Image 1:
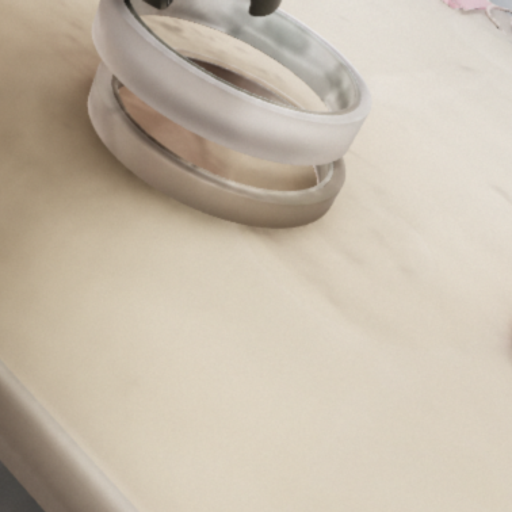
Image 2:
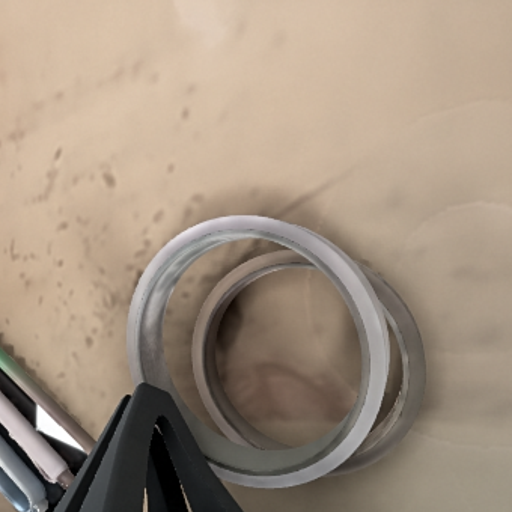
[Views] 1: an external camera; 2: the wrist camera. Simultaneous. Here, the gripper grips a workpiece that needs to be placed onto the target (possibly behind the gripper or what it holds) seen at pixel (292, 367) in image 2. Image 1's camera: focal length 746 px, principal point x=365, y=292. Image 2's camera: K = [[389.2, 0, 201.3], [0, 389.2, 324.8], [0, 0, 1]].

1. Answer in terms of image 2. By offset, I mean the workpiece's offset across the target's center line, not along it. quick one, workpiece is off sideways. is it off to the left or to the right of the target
to the left
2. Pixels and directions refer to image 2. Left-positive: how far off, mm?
13.9 mm
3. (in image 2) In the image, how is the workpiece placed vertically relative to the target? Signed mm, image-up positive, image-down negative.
+7.2 mm
